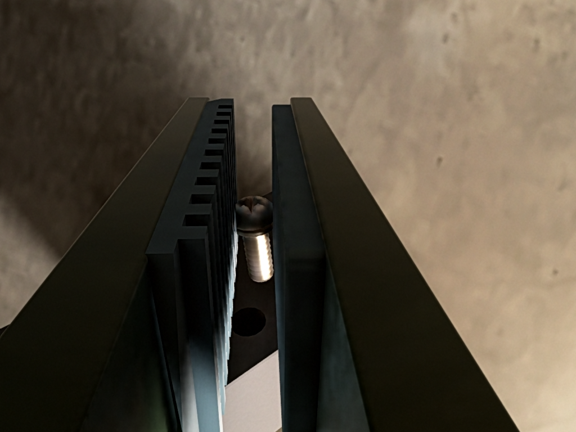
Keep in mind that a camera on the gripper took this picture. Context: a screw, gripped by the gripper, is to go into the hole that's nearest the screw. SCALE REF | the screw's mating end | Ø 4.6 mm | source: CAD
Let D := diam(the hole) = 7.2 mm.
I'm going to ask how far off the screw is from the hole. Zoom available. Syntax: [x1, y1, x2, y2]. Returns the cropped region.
[170, 160, 380, 370]
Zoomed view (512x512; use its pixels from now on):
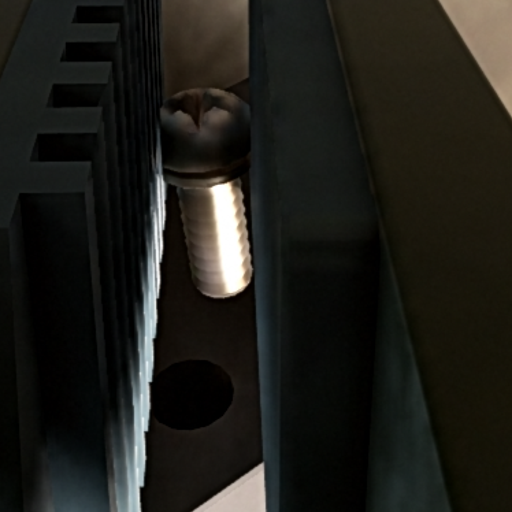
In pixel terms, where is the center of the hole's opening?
(190, 393)
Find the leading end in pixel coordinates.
(222, 278)
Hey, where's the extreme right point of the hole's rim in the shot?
(233, 386)
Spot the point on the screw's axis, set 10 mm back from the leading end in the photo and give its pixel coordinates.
(207, 176)
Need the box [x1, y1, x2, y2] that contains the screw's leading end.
[192, 257, 253, 299]
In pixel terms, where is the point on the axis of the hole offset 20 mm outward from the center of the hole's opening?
(159, 220)
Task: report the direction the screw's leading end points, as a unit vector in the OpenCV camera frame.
[0.08, 0.80, 0.60]
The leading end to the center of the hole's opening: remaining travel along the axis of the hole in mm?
12.8 mm
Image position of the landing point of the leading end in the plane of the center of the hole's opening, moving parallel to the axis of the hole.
(237, 383)
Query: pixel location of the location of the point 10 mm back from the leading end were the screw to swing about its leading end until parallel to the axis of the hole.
(209, 181)
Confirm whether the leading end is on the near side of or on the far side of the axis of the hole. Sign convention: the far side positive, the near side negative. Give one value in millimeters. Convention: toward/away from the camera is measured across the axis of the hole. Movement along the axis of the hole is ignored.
0.2
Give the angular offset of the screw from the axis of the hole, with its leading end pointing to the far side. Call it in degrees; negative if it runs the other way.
-3
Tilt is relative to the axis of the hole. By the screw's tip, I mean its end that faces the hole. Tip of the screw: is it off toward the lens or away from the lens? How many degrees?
Toward the lens, 3°
